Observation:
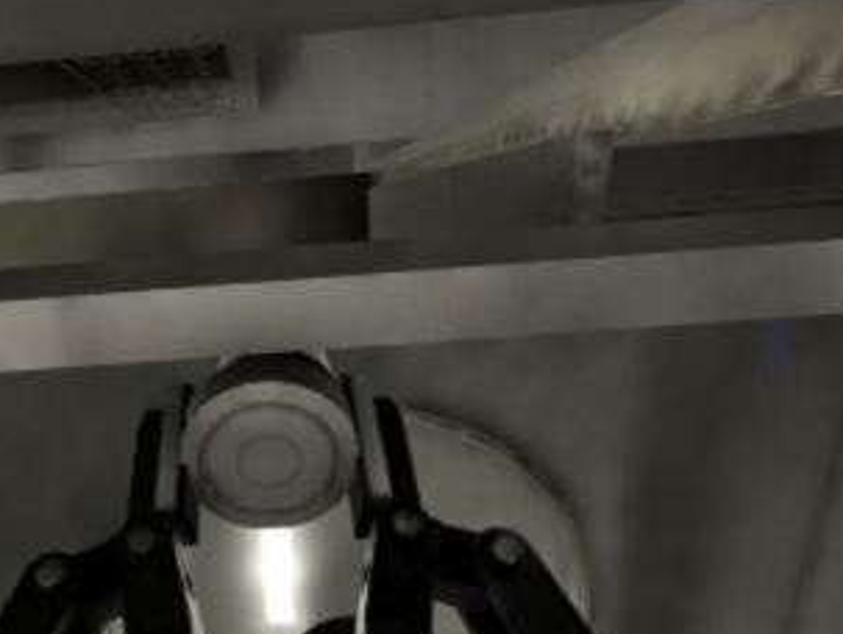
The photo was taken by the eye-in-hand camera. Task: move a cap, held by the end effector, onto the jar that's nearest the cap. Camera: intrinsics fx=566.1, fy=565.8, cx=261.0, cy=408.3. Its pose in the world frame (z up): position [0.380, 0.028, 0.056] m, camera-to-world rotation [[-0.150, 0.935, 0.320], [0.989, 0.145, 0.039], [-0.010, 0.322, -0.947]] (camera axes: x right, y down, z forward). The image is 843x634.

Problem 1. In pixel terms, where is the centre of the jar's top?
(275, 415)

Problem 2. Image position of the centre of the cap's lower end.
(268, 431)

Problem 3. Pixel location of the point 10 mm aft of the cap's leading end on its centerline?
(269, 455)

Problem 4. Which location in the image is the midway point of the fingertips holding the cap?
(266, 391)

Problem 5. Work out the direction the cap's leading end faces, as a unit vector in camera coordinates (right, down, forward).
[0.00, -0.51, 0.86]

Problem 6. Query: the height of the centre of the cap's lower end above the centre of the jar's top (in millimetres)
27.8

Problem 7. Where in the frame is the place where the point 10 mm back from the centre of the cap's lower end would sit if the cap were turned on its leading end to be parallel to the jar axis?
(268, 447)

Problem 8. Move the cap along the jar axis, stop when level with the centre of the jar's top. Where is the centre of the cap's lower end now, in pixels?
(268, 396)

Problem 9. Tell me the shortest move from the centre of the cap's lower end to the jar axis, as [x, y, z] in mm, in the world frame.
[5.2, 3.1, 0.0]

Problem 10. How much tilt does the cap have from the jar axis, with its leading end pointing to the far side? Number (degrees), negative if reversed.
-12

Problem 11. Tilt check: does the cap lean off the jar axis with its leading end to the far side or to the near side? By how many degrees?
12° to the near side

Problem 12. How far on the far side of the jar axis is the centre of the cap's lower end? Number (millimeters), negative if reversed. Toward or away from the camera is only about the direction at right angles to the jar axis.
-5.7

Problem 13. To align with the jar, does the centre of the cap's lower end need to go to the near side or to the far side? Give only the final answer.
far side

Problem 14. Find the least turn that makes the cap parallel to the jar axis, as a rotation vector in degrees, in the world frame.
[3, -12, 0]

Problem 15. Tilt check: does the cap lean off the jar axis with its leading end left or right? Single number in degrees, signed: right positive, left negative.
0
